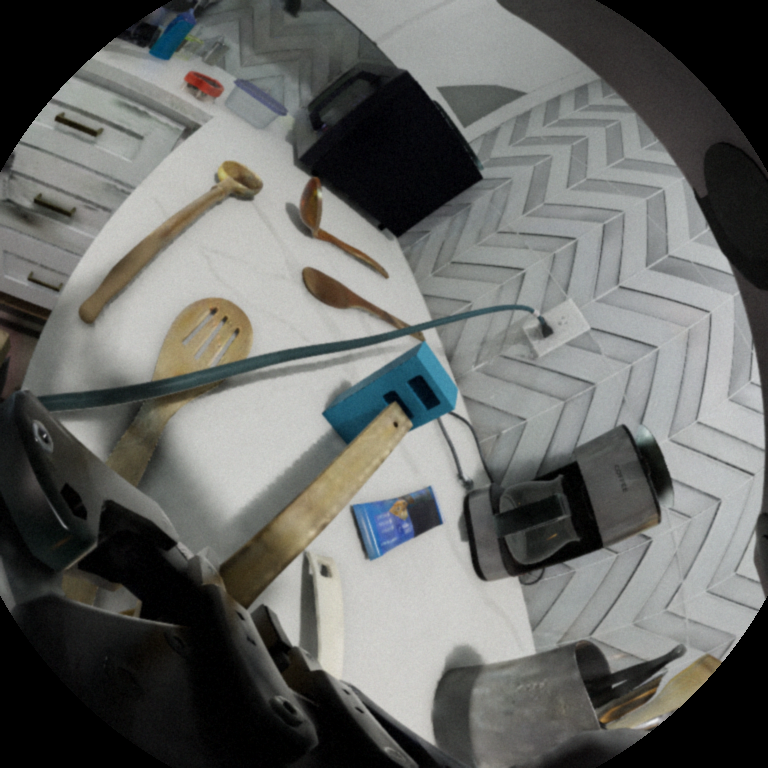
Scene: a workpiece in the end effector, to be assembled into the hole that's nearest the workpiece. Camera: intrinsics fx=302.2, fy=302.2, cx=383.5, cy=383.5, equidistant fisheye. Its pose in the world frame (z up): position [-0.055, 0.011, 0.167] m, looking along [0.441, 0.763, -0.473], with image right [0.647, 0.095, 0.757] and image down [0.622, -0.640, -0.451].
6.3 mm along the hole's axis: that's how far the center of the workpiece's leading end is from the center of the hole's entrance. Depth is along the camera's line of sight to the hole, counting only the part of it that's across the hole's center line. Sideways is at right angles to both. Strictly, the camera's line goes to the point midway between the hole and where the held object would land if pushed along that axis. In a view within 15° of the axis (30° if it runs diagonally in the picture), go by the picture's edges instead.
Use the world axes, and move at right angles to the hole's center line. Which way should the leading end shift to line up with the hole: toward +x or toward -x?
-x
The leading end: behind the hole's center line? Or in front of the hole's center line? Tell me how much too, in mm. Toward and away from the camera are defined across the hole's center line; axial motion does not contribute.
0.9 mm behind
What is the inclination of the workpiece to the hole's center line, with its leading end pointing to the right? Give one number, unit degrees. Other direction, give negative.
11
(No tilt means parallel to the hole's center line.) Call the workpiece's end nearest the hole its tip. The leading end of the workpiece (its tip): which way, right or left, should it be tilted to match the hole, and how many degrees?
Left, 11°
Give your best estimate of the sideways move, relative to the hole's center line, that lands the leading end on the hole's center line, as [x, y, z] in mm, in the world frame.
[-4.7, 1.5, -2.0]
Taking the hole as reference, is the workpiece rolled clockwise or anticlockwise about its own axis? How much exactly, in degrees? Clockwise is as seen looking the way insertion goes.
5 degrees anticlockwise
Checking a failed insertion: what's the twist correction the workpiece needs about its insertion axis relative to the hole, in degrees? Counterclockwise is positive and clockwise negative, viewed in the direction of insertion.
-5°
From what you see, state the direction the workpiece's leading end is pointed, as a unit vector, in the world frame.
[0.43, 0.89, 0.13]
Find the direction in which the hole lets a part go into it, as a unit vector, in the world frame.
[0.30, 0.95, 0.00]
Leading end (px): [400, 414]
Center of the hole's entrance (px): [397, 407]
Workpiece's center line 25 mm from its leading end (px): [386, 430]
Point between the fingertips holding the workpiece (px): [225, 593]
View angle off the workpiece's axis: 37 degrees
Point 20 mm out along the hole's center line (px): [390, 420]
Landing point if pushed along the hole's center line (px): [402, 410]
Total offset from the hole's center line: 5.3 mm
